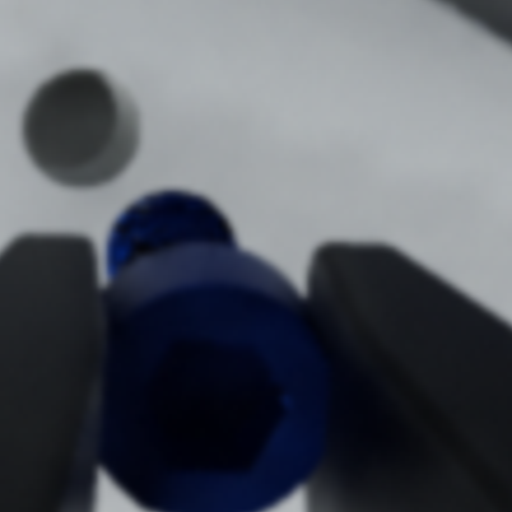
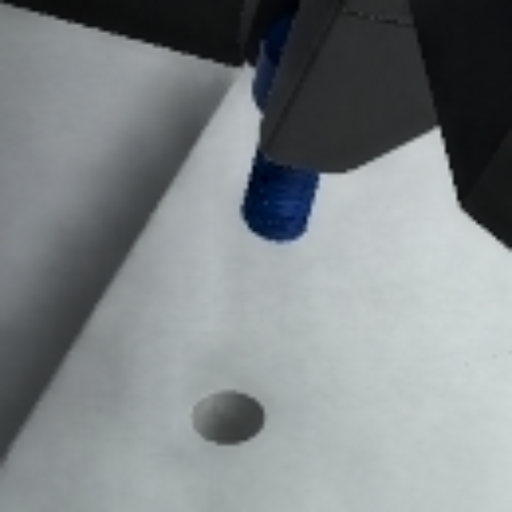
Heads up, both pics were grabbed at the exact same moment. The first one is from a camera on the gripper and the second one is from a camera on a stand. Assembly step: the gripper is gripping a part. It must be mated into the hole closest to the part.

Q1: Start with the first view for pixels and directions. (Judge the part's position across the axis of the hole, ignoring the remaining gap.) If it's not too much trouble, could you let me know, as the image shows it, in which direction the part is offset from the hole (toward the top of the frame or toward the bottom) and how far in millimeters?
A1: Toward the bottom of the frame, 5.3 mm
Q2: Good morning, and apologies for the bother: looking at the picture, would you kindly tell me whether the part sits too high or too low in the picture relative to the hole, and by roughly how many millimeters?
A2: Too low, by 5.3 mm
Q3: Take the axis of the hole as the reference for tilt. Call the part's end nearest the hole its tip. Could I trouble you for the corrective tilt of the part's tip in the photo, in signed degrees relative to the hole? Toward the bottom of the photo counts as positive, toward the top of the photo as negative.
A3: +8°
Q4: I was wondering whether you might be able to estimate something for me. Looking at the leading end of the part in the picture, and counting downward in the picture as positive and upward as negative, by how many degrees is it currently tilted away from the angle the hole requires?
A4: -8°
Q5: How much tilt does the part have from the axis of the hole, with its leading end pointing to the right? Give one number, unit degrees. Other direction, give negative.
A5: 5
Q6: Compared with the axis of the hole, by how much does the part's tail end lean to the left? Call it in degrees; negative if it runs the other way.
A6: 5
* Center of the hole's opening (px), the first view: x=83, y=127
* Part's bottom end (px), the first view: x=170, y=250
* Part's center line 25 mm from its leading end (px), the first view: x=205, y=385
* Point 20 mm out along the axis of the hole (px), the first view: x=118, y=149
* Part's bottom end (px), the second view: x=273, y=218
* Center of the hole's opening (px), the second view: x=227, y=416
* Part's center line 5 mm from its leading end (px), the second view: x=281, y=189
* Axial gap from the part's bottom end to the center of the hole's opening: 31.6 mm
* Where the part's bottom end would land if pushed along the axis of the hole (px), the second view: x=267, y=402
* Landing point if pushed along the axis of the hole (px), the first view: x=104, y=196
